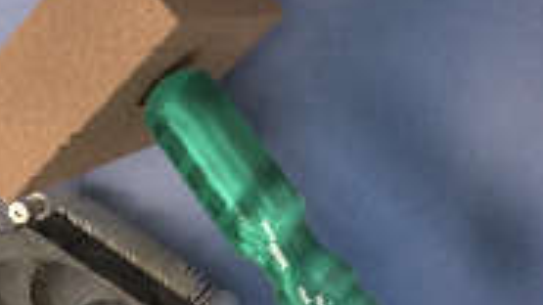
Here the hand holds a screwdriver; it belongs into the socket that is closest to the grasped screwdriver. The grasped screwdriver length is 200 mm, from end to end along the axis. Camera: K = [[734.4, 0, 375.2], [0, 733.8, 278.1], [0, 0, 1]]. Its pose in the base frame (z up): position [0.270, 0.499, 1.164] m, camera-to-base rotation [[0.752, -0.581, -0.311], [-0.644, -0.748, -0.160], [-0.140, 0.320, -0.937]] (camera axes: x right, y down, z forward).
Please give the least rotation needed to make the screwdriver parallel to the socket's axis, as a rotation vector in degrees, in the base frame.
[14, 0, -1]

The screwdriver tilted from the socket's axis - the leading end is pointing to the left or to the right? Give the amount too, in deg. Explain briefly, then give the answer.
Leading end at (169, 88)
50 mm back along its center line: (270, 223)
If it were straight, that would be at (283, 218)
The difference has a component of 11.6 px to the left
At about 3.4 px/mm, that's 11.6 / 3.4 = 3.4 mm
Its tail end leans asin(3.4 / 50) = 4° that way, so its leading end points to the right
Answer: 4 degrees right

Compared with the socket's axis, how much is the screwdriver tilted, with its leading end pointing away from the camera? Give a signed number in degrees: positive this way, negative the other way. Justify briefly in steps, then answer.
If it were straight, the screwdriver would be seen about 78° from end-on
It's seen about 65° from end-on
Its tail end leans 78 - 65 = 13° nearer to the camera, so its leading end points further from the camera
Answer: 13

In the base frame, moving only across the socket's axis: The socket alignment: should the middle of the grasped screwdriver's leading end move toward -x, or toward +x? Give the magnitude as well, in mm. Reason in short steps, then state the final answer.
Move to the right ≈ 2.6 mm, along [0.94, 0.00, -0.35]
Move further from the camera ≈ -1.8 mm, along [-0.35, 0.00, -0.94]
x: 2.6 × 0.94 + -1.8 × -0.35 = 3.1 mm
Answer: 3.1 mm +x

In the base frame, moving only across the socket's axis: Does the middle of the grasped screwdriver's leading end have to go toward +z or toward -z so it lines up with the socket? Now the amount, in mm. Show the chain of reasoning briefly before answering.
Move to the right ≈ 2.6 mm, along [0.94, 0.00, -0.35]
Move further from the camera ≈ -1.8 mm, along [-0.35, 0.00, -0.94]
z: 2.6 × -0.35 + -1.8 × -0.94 = 0.8 mm
Answer: 0.8 mm +z

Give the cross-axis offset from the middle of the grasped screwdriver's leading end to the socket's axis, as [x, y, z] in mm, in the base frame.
[3.1, 0.0, 0.7]
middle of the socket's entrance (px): (170, 76)
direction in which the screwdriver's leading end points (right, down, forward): [-0.60, -0.79, 0.08]
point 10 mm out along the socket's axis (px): (194, 103)
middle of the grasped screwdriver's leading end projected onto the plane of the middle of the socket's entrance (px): (164, 83)
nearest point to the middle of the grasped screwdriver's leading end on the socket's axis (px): (175, 81)
